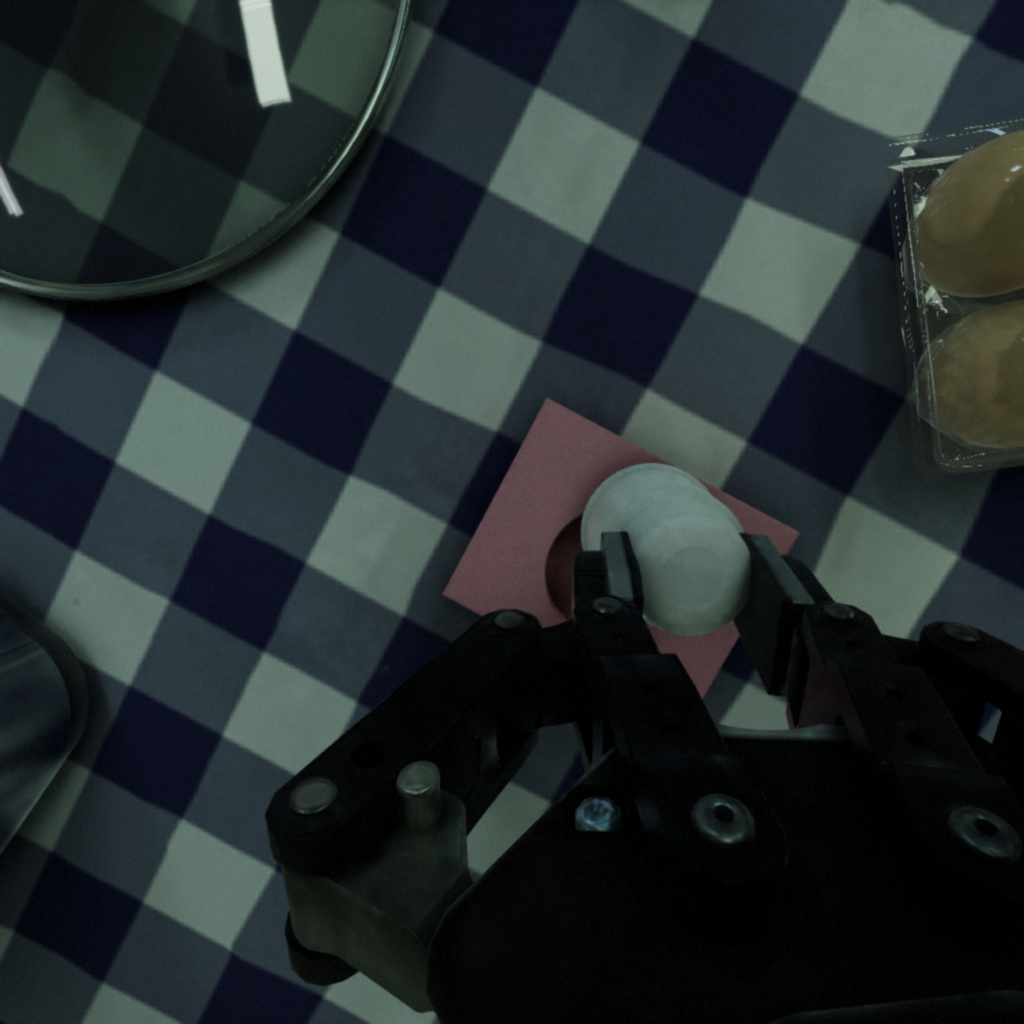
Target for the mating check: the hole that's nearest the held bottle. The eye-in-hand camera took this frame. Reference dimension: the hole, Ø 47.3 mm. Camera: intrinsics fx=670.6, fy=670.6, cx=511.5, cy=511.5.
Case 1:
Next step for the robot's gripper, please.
Swing the held bottle's tail end 2 deg up in the image, pivoting on its leading end. Move the held bottle 0.0110 m left and 0.0153 m down in the image. Then push it straight in.
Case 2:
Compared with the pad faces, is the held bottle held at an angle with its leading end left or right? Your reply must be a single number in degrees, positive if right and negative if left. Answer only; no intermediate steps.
0
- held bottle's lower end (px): [649, 531]
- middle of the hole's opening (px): [614, 575]
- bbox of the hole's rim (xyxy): [544, 506, 685, 644]
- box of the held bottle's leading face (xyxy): [581, 463, 719, 598]
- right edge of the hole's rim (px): [685, 576]
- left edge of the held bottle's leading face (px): [580, 531]
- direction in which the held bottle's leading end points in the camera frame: [0.07, -0.12, 0.99]
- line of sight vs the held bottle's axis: 11 deg
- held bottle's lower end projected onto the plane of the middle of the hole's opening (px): [648, 530]
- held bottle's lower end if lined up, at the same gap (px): [615, 577]
